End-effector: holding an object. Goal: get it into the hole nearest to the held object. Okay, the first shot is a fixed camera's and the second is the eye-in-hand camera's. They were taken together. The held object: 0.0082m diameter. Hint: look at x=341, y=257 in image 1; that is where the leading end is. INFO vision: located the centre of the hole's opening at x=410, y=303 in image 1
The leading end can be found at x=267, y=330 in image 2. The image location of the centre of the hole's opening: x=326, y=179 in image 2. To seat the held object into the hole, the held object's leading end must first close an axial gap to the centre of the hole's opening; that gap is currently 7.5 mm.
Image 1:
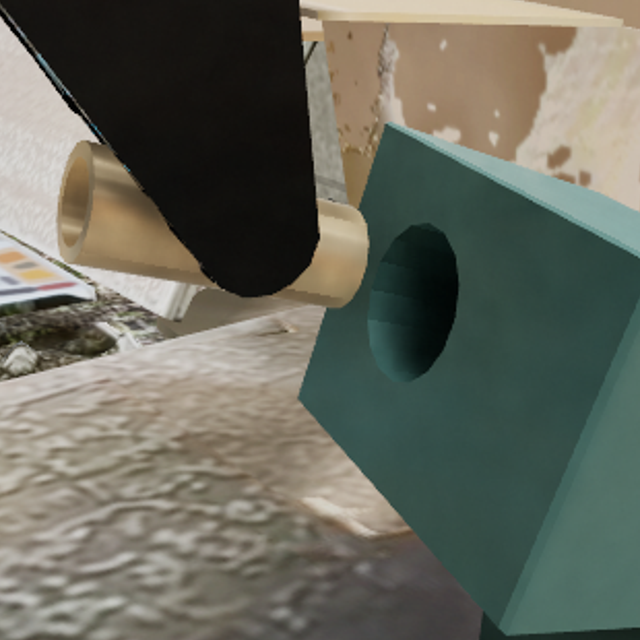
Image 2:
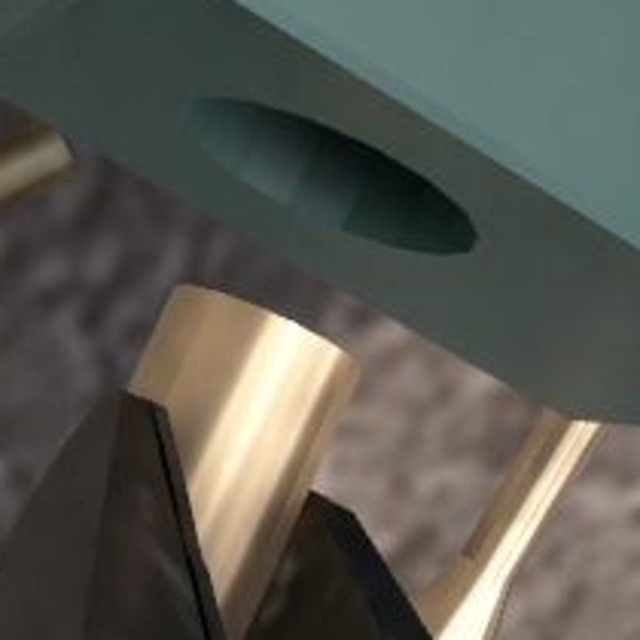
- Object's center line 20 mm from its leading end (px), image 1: x=85, y=204
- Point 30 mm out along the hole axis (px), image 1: x=40, y=227
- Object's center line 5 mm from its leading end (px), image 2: x=216, y=442
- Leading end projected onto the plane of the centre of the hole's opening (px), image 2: x=342, y=168
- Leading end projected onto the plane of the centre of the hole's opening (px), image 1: x=417, y=274

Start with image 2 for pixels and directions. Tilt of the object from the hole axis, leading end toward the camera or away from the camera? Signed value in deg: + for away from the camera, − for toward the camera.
-1

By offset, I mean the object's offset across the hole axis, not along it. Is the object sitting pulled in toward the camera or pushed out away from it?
Pulled in toward the camera, 2.5 mm.

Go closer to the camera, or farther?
Farther.

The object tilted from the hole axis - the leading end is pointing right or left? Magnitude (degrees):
Left, 1°

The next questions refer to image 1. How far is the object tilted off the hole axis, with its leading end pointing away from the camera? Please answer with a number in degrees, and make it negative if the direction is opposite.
1
